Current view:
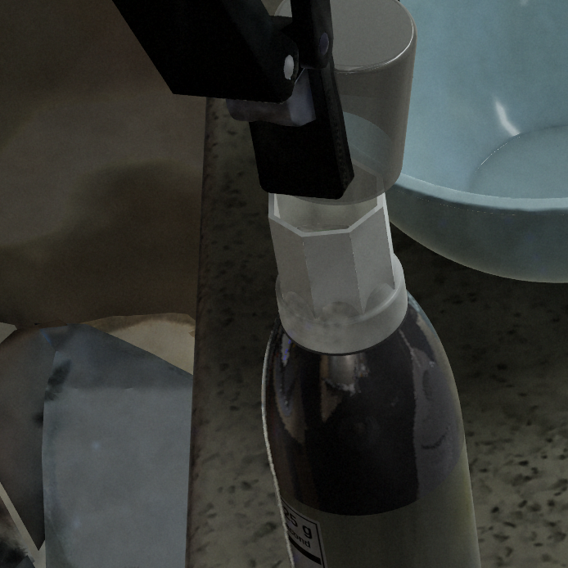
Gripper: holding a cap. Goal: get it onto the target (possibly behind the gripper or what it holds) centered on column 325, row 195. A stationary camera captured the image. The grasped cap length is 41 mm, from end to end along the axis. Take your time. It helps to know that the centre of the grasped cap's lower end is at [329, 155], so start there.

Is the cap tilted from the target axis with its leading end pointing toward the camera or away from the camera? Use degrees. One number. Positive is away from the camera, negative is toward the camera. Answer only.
+2

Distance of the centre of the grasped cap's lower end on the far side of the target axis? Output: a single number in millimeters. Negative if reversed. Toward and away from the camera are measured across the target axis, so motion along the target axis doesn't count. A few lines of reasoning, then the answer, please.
Leading end at [329, 155], target at [325, 195]
Gap along the axis ≈ 11.9 mm
Pushed straight on, it lands at [334, 191]
Its miss has a component of 2.8 px away from the camera
Scale that way ≈ 2.71 px/mm
Offset = 2.8 / 2.71 = 1.0 mm
Final answer: +1.0

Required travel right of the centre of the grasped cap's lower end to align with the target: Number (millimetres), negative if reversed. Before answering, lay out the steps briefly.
Leading end at [329, 155], target at [325, 195]
Gap along the axis ≈ 11.9 mm
Pushed straight on, it lands at [334, 191]
Its miss has a component of 10.4 px right
Scale that way ≈ 4.11 px/mm
Offset = 10.4 / 4.11 = 2.5 mm
Final answer: -2.5

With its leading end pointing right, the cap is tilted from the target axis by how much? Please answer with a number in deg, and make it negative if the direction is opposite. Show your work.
Leading end at [329, 155]
30 mm back along its center line: [341, 59]
If it were straight, that would be at [313, 58]
The difference has a component of 27.6 px right
At about 4.28 px/mm, that's 27.6 / 4.28 = 6.4 mm
Its back end leans asin(6.4 / 30) = 12° that way, so its leading end points left
Final answer: -12

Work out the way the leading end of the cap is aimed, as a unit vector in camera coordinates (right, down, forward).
[-0.13, 0.74, 0.66]

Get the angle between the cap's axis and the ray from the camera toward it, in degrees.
49°
